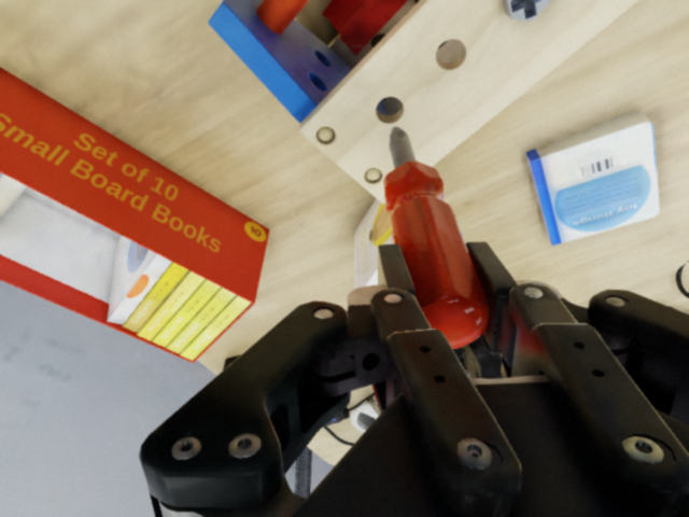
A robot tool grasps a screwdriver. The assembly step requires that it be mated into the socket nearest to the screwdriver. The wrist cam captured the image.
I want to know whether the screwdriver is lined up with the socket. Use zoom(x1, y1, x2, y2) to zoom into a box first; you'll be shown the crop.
zoom(340, 80, 450, 190)
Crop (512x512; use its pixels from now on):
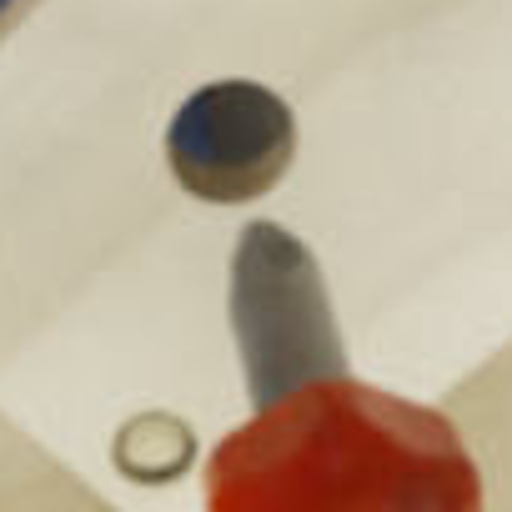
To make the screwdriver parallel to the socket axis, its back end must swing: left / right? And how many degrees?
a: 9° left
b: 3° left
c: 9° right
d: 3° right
b
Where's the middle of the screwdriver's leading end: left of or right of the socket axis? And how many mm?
Right, 1.6 mm
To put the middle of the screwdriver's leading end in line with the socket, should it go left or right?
Left
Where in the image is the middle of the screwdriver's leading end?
(259, 234)
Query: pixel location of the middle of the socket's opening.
(232, 143)
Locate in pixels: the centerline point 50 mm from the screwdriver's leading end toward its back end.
(328, 483)
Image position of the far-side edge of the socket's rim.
(240, 202)
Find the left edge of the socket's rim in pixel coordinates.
(167, 154)
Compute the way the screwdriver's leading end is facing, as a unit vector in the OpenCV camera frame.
[-0.04, -0.65, 0.76]
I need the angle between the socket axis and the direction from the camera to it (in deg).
25°
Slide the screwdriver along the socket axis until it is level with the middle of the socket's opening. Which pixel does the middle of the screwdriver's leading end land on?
(246, 142)
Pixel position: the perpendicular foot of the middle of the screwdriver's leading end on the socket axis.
(243, 235)
